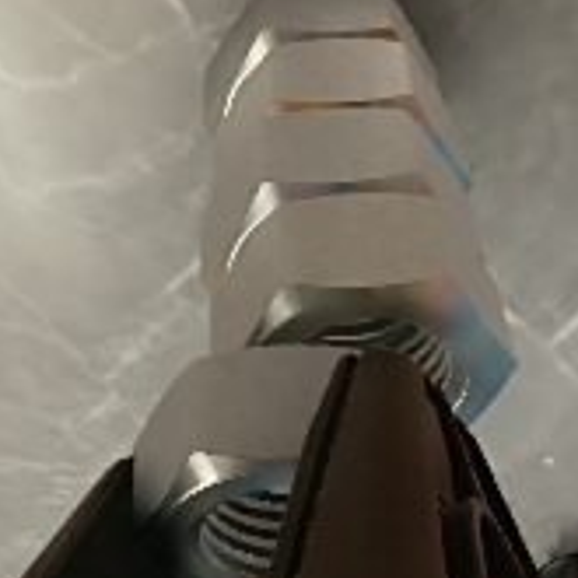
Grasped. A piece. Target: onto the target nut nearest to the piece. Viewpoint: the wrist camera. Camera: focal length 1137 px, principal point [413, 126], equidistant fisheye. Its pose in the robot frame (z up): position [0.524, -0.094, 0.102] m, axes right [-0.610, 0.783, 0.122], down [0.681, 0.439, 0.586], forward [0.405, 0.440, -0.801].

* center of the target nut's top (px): [365, 388]
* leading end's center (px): [286, 432]
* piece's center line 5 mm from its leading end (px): [288, 479]
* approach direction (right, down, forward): [-0.12, -0.59, 0.80]
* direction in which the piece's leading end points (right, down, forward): [-0.12, -0.59, 0.80]
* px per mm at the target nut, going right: 11.9
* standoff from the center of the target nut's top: 1.3 mm
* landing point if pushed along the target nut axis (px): [285, 420]
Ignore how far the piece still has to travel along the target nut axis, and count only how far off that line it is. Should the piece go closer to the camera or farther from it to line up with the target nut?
Closer
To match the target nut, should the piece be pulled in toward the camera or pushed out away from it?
Pulled in
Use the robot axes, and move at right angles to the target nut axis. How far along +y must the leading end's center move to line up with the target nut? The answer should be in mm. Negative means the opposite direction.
3.4
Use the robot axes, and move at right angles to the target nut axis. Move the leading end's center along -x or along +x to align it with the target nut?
-x
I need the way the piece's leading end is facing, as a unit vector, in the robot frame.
[-0.01, 0.00, -1.00]
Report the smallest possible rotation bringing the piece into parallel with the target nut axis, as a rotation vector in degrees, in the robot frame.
[0, -1, 0]
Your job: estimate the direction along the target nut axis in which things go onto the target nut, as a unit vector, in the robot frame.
[0.00, 0.00, -1.00]
